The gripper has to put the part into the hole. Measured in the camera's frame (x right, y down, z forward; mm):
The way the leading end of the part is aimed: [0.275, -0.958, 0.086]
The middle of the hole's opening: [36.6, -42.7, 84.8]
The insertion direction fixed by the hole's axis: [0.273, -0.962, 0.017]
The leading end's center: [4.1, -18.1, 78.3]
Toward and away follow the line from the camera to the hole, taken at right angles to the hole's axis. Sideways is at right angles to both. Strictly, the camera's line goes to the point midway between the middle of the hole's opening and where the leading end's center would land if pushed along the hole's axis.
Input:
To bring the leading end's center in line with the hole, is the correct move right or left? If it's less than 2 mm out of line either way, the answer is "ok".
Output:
Right

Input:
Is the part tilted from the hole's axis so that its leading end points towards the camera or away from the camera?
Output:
Away

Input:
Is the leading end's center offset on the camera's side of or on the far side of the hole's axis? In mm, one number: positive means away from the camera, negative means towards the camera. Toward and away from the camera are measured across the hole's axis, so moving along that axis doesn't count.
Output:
-9.2
